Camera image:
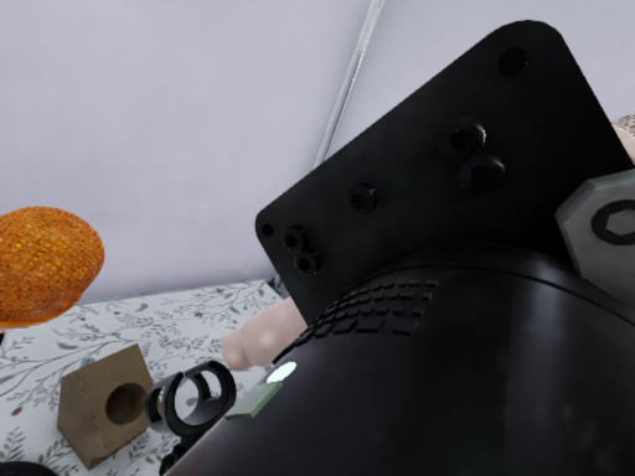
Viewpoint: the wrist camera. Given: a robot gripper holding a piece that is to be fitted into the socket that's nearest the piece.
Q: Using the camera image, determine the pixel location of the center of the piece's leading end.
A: [236, 351]

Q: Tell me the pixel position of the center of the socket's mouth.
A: [127, 403]

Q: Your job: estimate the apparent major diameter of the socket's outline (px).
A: 46 px

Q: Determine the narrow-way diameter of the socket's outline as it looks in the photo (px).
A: 36 px

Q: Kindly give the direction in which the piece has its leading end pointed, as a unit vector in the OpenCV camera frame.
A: [-0.81, 0.45, 0.39]

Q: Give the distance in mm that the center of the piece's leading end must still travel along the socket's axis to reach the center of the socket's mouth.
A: Hard to tell from this far: about 177 to 216 mm. A closer look would settle it.

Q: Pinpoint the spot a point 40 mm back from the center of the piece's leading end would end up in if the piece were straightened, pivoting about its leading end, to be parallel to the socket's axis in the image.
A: [281, 335]

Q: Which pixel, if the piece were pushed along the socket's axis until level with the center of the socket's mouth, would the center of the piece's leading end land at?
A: [106, 397]

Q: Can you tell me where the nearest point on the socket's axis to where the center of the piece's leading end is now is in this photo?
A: [258, 361]

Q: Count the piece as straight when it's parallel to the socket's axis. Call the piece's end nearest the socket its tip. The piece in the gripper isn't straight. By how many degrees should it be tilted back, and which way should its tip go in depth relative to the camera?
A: 6°, tip away from the camera

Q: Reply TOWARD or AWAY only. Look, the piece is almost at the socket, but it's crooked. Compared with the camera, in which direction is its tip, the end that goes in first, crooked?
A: TOWARD

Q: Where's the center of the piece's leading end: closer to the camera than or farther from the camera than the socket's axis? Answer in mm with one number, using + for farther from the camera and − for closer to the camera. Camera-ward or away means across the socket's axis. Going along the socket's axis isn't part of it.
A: -16.3

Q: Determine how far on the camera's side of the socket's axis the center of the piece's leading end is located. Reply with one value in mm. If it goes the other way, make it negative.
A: 16.3
